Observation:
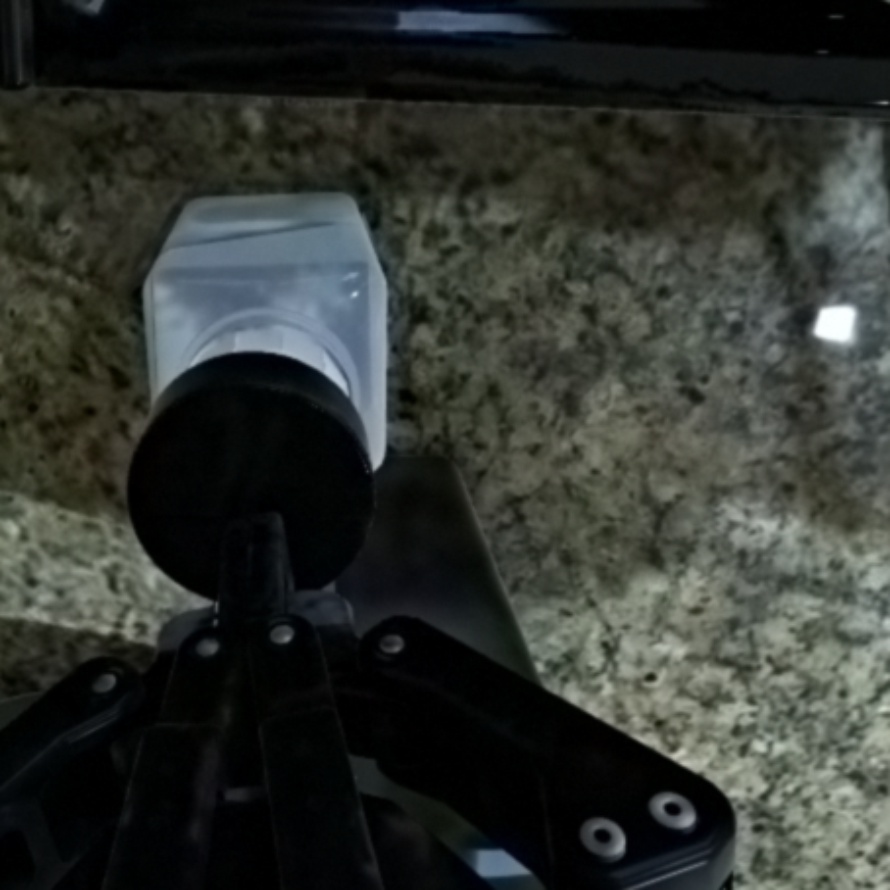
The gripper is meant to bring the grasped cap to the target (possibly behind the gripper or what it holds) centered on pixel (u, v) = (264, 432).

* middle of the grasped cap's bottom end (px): (254, 458)
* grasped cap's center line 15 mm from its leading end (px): (250, 488)
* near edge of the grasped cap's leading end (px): (261, 350)
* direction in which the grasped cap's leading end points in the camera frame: [0.07, -0.34, 0.94]
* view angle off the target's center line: 25°
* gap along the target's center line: 0.031 m
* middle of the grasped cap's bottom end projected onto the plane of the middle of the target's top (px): (257, 407)

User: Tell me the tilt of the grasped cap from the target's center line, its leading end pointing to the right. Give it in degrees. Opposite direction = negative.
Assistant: 1

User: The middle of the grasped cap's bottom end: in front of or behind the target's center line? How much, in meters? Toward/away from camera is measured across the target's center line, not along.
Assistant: 0.007 m in front

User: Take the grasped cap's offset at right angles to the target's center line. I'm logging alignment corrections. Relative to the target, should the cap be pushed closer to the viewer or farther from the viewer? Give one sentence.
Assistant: It should be pushed farther from the viewer.
